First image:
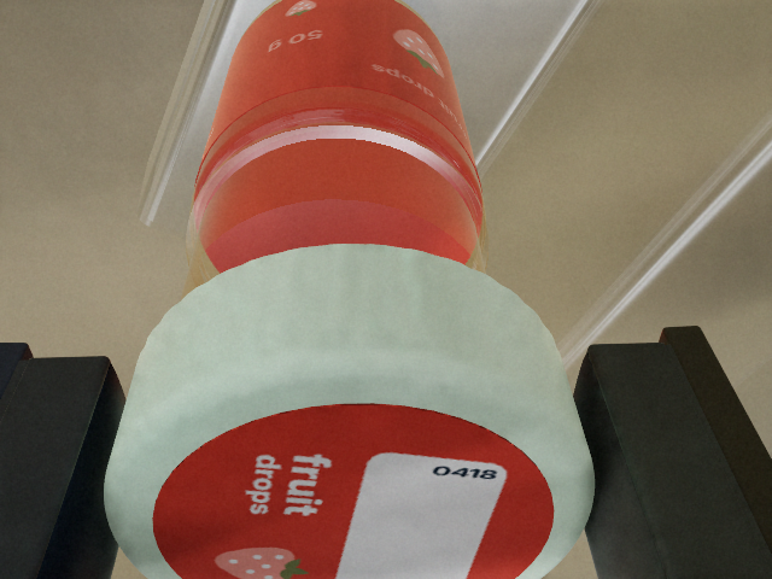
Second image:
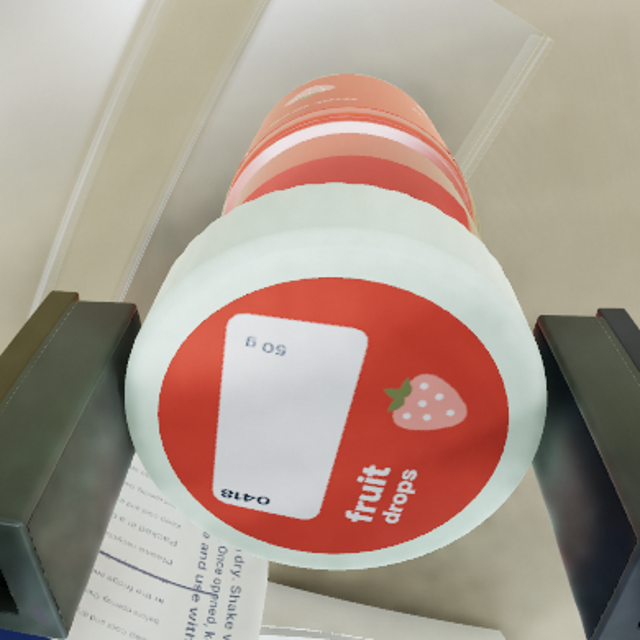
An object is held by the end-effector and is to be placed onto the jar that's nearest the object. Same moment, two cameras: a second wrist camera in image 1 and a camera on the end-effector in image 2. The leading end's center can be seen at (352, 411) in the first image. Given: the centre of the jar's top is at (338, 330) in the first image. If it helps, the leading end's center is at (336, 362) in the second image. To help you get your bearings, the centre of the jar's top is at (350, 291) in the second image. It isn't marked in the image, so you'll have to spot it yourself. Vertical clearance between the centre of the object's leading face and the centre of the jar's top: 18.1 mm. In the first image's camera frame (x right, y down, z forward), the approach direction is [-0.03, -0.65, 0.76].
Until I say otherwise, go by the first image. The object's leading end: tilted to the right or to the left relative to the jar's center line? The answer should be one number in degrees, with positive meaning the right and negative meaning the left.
-1

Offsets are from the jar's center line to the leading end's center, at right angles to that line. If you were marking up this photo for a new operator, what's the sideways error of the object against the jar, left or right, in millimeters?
Right, 2 mm

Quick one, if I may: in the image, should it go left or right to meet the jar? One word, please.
left

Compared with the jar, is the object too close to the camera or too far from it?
Too close

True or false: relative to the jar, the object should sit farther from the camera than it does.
True
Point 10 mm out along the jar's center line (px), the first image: (336, 379)
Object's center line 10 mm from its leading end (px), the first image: (353, 475)
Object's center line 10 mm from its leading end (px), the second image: (335, 402)
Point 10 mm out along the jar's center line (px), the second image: (351, 320)
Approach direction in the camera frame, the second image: [0.00, -0.41, 0.91]
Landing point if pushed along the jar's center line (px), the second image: (336, 305)
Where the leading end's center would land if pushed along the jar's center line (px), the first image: (353, 317)

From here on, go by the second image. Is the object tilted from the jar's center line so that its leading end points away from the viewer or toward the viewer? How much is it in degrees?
0 degrees

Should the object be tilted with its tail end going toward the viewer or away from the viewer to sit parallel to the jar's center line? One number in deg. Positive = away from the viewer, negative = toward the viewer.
0
